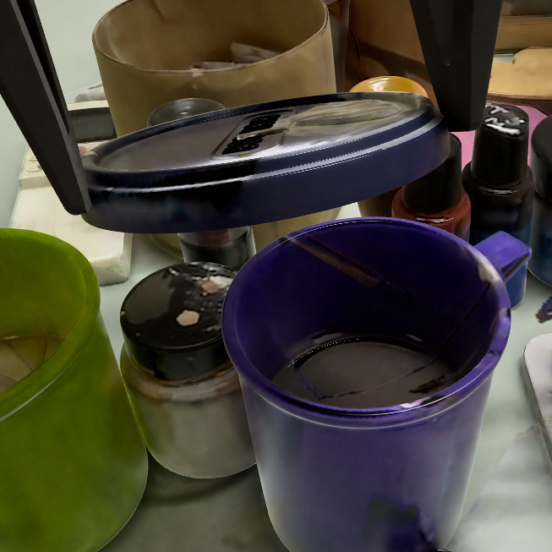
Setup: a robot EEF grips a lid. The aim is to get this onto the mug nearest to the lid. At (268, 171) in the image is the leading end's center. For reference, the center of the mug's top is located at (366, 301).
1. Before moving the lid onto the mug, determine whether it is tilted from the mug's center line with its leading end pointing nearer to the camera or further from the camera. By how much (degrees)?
nearer, 21°

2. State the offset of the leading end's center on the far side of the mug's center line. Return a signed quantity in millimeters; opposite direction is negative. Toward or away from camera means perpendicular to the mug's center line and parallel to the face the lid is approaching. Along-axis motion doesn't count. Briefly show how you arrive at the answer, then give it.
Leading end at (268, 171), mug at (366, 301)
Gap along the axis ≈ 52.5 mm
Pushed straight on, it lands at (288, 322)
Its miss has a component of 13.9 px nearer to the camera
Scale that way ≈ 2.38 px/mm
Offset = 13.9 / 2.38 = 5.8 mm
Final answer: -5.8

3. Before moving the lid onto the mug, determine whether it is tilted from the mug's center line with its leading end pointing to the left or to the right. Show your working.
Leading end at (268, 171)
10 mm back along its center line: (260, 131)
If it were straight, that would be at (263, 136)
The difference has a component of 4.2 px to the left
At about 4.25 px/mm, that's 4.2 / 4.25 = 1.0 mm
Its rear end leans asin(1.0 / 10) = 6° that way, so its leading end points to the right
Final answer: right
